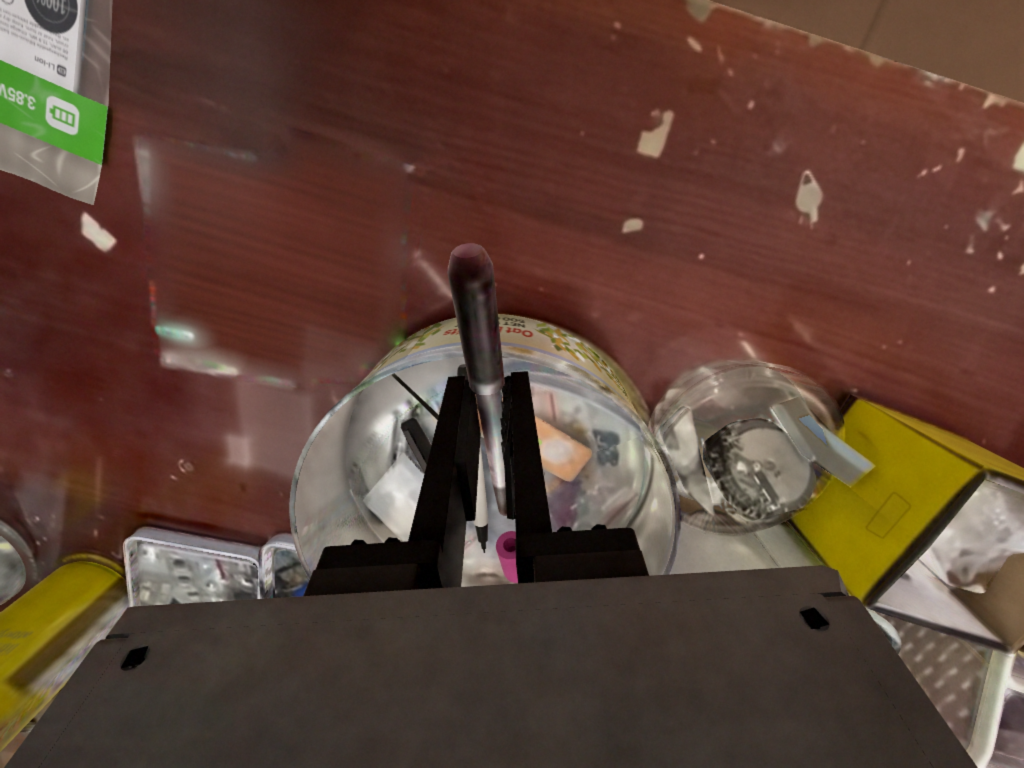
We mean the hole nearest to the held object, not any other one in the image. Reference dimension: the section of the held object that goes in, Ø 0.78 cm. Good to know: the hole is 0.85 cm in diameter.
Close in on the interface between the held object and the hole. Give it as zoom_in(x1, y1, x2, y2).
zoom_in(430, 450, 550, 570)
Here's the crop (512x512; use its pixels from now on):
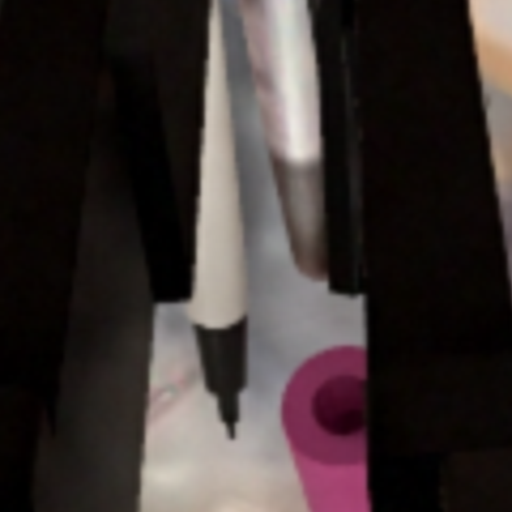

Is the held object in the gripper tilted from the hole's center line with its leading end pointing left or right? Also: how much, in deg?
left, 3 degrees

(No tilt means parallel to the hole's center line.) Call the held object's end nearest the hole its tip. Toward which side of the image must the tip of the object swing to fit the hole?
Right

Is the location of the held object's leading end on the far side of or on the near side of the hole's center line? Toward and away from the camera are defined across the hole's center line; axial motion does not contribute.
near side

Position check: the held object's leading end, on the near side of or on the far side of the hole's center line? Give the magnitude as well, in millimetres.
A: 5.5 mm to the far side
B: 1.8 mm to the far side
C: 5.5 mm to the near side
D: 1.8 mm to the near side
D

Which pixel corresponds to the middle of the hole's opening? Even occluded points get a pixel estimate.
[343, 404]

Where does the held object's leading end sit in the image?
[323, 256]

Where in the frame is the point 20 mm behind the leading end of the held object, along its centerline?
[309, 162]

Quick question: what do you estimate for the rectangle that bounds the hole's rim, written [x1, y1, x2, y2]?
[312, 374, 375, 435]

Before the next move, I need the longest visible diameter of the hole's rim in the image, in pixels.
64 px

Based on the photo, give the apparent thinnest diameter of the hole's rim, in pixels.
59 px

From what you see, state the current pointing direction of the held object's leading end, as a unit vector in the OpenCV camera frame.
[0.07, 0.71, 0.70]

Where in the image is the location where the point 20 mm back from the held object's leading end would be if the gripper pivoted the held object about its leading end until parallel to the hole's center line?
[300, 165]

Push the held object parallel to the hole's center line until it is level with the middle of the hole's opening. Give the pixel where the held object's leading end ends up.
[362, 412]
